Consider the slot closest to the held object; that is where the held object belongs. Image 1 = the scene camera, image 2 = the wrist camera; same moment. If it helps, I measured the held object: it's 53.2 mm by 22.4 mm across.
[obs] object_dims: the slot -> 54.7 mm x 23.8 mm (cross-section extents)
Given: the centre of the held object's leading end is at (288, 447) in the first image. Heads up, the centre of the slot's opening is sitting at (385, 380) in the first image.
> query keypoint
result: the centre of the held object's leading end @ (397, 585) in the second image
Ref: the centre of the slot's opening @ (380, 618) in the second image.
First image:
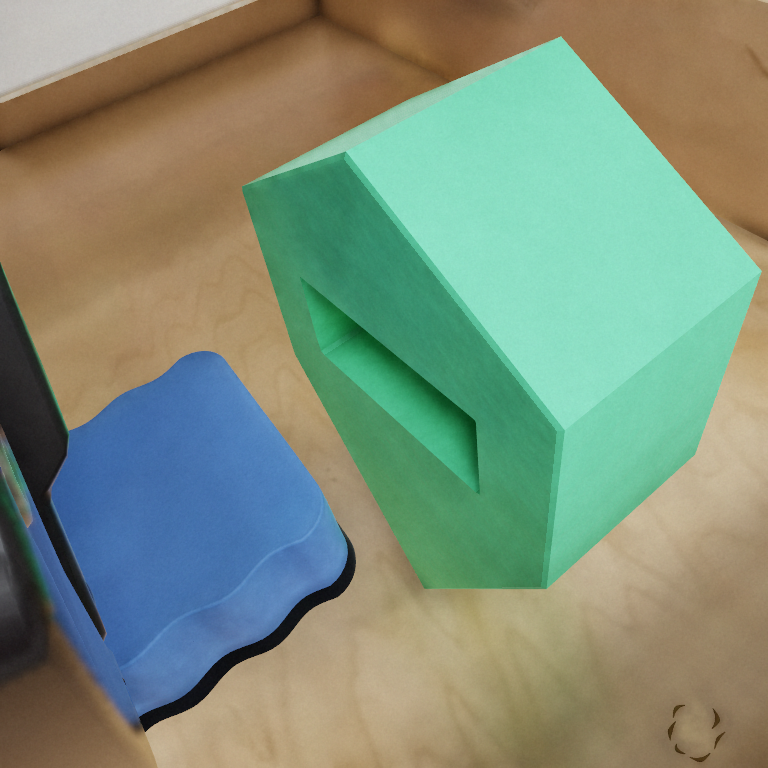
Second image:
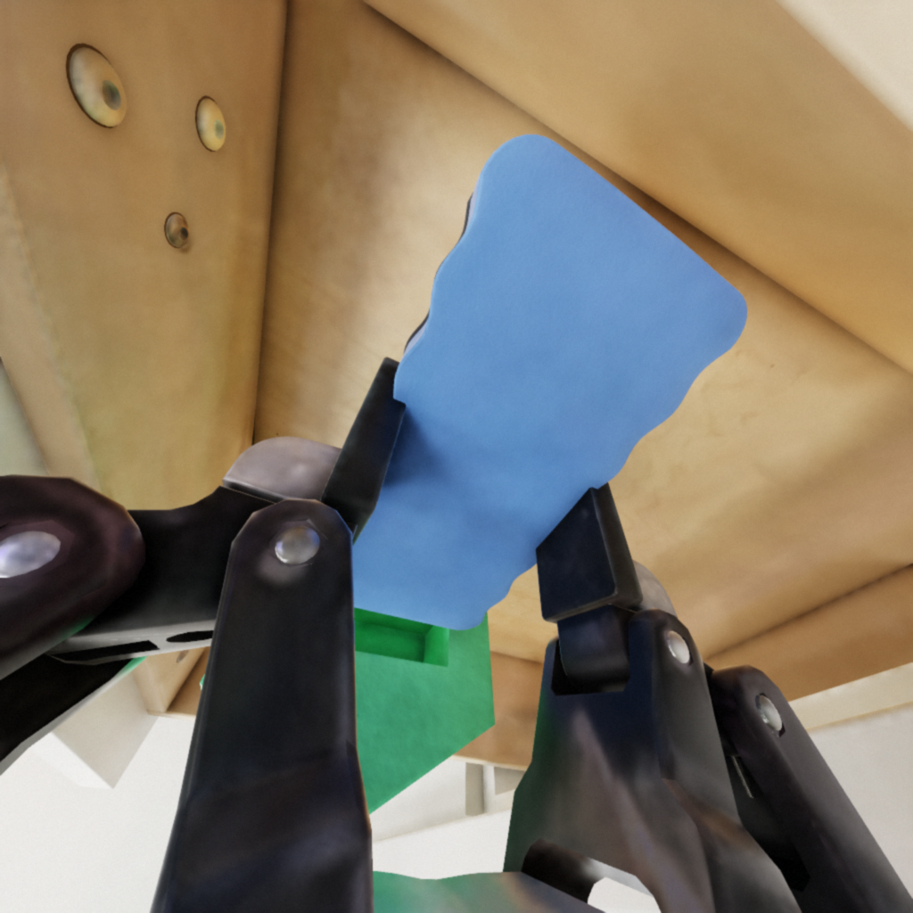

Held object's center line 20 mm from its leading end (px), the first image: (199, 508)
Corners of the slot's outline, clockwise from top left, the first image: (299, 275), (476, 421), (479, 496), (320, 351)
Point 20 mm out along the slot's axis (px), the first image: (305, 435)
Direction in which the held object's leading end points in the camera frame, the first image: [0.81, -0.55, 0.21]
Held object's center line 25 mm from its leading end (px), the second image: (429, 534)
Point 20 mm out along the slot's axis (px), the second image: (394, 591)
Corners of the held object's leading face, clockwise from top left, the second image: (338, 540), (457, 574), (461, 633), (317, 600)
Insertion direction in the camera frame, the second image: [-0.38, 0.75, 0.55]
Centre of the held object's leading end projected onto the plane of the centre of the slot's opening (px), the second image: (380, 619)
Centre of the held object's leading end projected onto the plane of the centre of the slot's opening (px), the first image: (385, 380)
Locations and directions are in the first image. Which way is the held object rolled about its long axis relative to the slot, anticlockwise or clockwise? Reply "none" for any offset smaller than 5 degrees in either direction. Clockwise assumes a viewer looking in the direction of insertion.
none
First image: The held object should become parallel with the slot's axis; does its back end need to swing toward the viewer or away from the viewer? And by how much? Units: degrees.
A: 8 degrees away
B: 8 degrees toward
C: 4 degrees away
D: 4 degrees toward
B
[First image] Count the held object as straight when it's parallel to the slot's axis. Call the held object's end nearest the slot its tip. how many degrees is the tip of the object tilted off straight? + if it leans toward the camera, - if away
+8°
